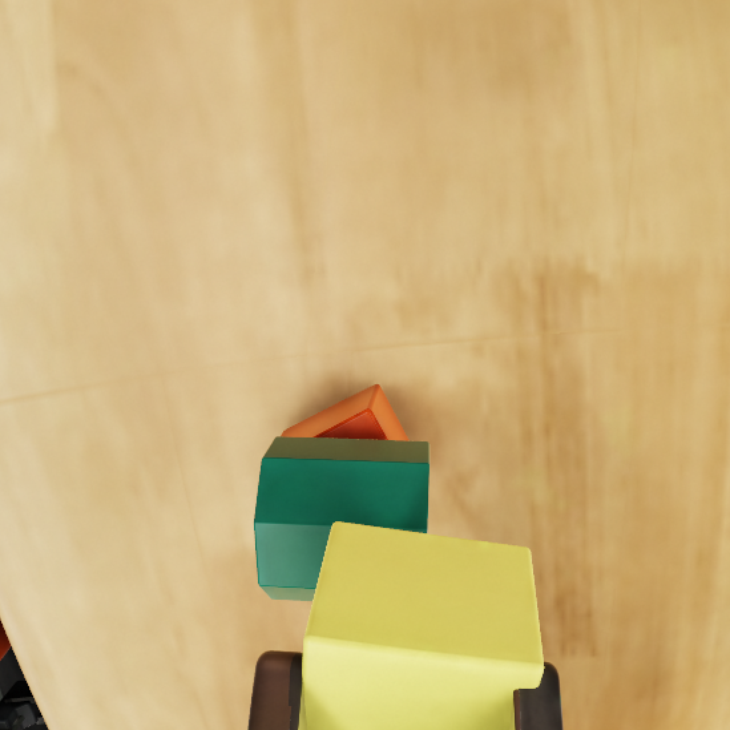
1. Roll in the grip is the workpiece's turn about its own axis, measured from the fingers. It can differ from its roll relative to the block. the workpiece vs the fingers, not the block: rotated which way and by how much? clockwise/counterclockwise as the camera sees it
clockwise, 7°

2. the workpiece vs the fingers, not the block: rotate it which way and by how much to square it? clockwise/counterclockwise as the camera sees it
counterclockwise, 7°

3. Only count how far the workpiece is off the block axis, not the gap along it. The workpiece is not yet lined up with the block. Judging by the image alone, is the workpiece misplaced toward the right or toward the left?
Toward the right

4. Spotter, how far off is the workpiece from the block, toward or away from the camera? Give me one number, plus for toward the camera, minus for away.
+8.4 mm

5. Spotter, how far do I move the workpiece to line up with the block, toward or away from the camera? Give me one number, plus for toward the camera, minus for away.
-8.4 mm

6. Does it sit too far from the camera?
No.

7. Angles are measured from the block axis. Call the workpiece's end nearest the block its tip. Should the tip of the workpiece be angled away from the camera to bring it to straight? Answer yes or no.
yes

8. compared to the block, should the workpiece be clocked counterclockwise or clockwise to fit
counterclockwise
